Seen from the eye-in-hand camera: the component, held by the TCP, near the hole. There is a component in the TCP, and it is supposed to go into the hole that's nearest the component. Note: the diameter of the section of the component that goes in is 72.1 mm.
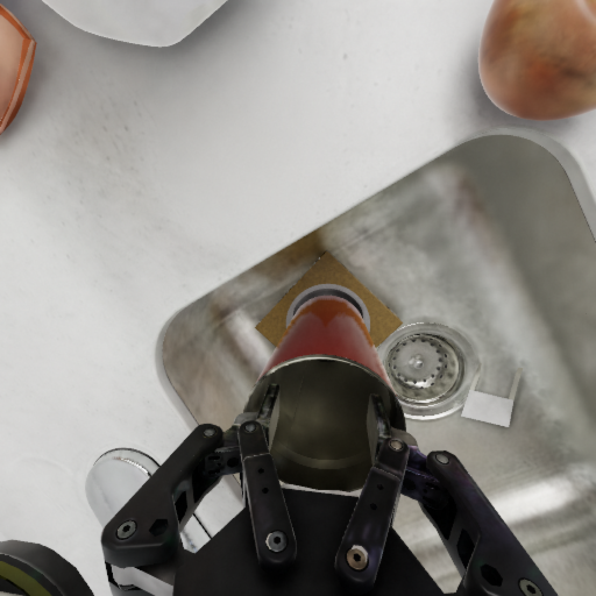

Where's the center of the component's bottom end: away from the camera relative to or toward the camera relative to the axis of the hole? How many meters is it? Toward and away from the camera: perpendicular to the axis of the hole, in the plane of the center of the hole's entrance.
0.000 m
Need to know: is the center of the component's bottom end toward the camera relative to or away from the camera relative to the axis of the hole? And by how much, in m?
0.000 m
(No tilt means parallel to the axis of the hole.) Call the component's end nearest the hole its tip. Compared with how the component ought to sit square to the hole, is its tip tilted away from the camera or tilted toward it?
Toward it
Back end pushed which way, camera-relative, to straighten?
Toward the camera.
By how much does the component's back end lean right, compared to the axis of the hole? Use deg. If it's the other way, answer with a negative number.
-0.8
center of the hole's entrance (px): [327, 325]
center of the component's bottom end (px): [327, 329]
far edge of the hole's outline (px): [326, 360]
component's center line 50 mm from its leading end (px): [326, 352]
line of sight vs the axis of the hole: 17.1 degrees
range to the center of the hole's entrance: 31.7 cm
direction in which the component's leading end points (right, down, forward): [0.11, -0.29, 0.95]
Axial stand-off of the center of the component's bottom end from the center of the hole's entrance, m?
Can't tell exactly at this size: roughly 0.000 to 0.017 m. A closer look would help.
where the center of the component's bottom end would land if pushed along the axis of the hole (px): [327, 325]
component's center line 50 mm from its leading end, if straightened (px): [327, 348]
